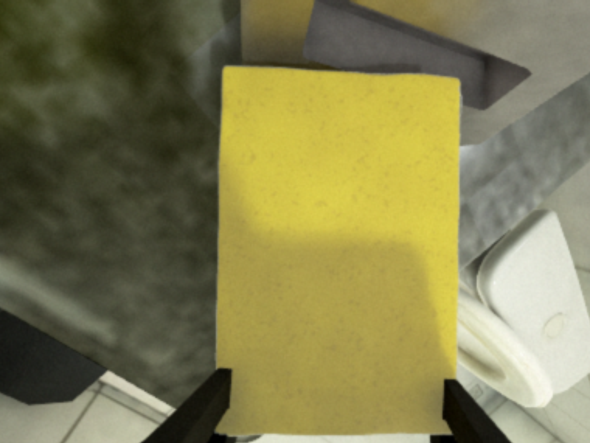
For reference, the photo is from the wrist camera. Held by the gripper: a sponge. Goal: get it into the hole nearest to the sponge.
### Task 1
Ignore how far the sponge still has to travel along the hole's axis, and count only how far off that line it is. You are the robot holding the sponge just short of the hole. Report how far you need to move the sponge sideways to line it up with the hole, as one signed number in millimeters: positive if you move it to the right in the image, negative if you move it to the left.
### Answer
+25 mm
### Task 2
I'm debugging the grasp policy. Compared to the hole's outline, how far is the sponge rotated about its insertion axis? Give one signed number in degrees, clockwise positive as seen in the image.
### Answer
-17.1°
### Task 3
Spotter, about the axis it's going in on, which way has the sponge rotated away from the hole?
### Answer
Counterclockwise
